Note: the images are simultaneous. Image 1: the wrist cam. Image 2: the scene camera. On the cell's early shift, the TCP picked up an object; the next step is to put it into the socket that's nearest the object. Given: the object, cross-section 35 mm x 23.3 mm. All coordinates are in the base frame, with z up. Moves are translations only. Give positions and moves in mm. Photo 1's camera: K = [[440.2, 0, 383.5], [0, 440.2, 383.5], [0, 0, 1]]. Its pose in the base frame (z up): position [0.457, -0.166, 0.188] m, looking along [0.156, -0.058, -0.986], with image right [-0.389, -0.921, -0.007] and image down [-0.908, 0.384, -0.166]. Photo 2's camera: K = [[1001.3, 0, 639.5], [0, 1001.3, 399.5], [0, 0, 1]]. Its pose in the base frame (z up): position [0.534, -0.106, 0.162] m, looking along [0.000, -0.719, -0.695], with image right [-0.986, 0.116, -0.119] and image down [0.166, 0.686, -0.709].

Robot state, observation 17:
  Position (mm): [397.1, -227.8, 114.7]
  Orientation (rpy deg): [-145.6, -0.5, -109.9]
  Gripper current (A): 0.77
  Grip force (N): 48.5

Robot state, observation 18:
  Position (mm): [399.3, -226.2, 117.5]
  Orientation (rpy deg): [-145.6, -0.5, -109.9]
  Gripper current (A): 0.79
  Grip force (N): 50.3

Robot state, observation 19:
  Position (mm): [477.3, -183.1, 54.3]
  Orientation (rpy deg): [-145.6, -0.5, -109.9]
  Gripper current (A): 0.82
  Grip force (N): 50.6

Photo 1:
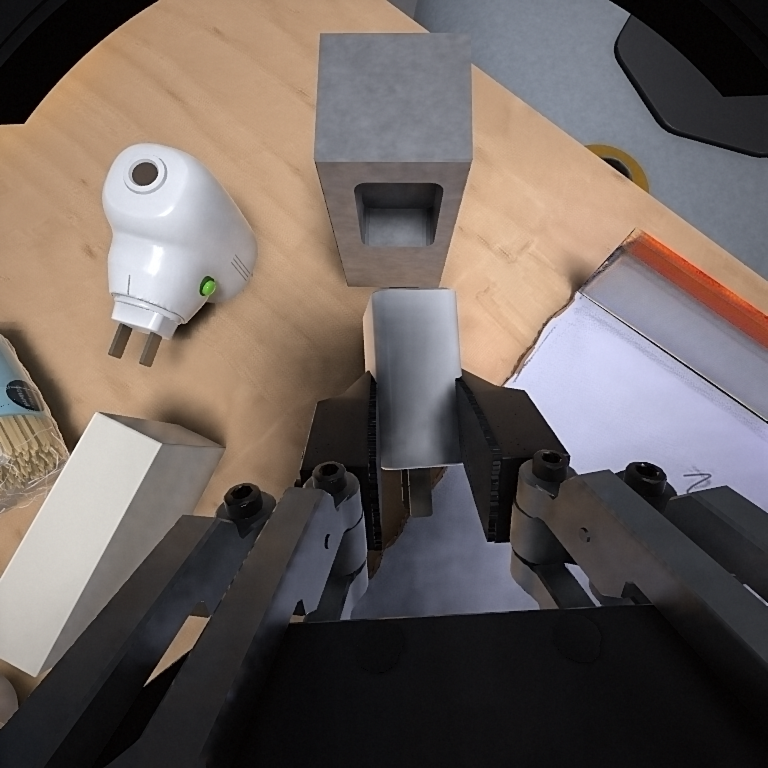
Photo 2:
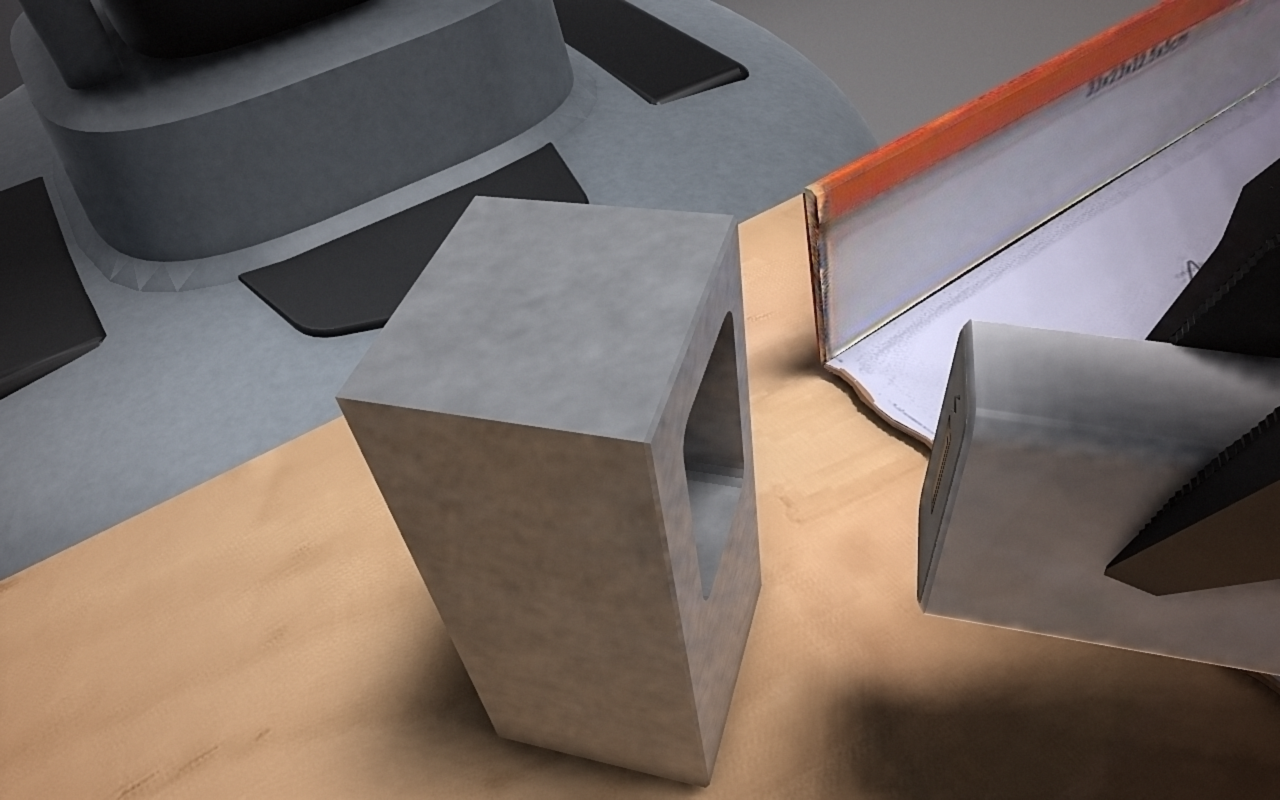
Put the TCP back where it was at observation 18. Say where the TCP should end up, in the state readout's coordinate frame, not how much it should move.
[399.3, -226.2, 117.5]

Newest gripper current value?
0.82 A

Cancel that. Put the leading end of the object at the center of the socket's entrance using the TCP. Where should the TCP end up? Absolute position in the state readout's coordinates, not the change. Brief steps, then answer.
Now at [477.3, -183.1, 54.3]
Move by [27.6, -9.7, -2.4]
x: 477.3 + 27.6 = 504.9
y: -183.1 - 9.7 = -192.8
z: 54.3 - 2.4 = 51.9
=> [504.9, -192.8, 51.9]
